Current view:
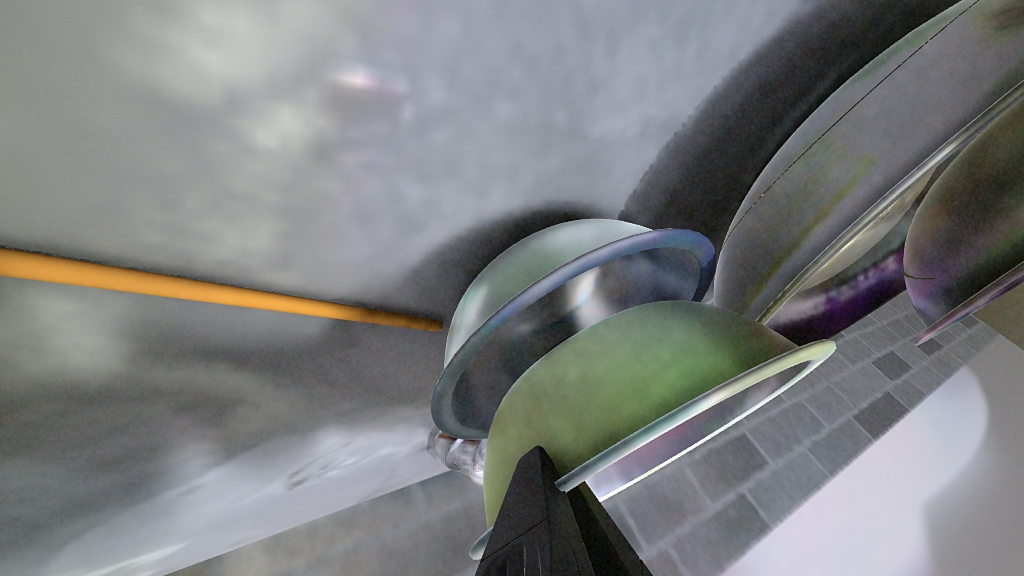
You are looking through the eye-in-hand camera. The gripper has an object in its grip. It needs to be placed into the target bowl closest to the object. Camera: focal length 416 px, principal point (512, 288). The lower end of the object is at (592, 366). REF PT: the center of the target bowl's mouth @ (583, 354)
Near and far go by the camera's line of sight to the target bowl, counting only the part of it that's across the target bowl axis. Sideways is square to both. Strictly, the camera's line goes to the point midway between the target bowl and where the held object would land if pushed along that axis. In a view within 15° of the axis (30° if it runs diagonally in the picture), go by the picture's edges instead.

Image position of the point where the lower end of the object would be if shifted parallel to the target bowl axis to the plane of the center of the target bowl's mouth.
(579, 347)
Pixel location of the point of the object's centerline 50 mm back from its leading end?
(652, 461)
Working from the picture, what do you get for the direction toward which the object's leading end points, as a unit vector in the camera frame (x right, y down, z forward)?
[-0.43, -0.74, 0.52]
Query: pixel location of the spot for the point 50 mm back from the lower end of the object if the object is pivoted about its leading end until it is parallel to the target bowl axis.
(654, 459)
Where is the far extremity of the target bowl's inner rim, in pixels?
(604, 386)
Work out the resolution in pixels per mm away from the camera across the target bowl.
0.6
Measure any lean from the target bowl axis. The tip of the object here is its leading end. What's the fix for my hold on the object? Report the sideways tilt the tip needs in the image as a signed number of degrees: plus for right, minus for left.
-2°
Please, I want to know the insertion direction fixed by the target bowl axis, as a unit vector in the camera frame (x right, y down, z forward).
[-0.44, -0.71, 0.54]
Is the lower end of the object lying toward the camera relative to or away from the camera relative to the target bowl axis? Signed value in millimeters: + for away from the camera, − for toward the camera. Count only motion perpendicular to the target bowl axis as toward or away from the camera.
-12.3
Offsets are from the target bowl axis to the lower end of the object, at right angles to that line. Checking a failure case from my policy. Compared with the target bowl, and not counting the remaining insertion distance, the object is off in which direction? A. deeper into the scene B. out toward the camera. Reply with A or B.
B
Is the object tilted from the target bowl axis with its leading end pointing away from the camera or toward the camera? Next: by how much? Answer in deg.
toward, 1°
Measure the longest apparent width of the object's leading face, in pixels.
210 px
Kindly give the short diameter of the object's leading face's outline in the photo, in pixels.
64 px
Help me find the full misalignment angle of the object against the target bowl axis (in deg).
2°
